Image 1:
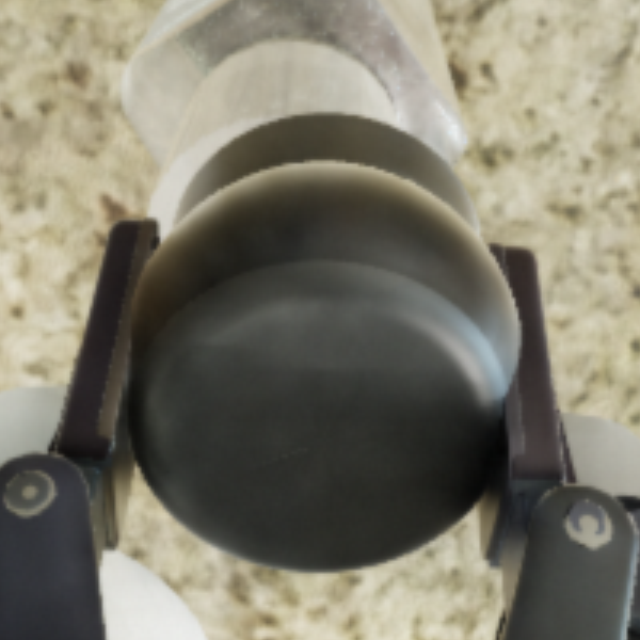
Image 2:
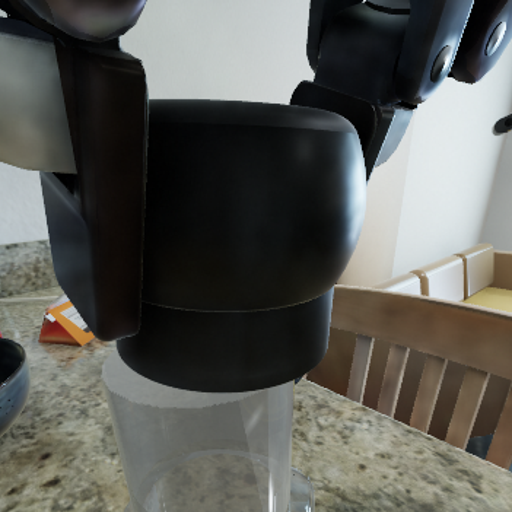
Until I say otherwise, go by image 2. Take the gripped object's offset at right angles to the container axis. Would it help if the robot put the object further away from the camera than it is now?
No

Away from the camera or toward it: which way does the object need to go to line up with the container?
toward

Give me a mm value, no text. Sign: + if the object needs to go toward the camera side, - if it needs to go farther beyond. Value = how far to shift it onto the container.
4.3

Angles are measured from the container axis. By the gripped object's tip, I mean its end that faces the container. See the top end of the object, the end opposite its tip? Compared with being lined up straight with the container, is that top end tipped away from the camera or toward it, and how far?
Toward the camera, 4 degrees.

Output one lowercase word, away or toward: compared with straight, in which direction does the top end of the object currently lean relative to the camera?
toward

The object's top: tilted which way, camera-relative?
Toward the camera.

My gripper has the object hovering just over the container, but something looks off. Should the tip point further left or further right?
Further right.

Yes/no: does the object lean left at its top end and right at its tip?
no

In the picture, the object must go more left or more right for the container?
More left

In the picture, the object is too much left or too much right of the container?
Too much right

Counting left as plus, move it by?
5.9 mm
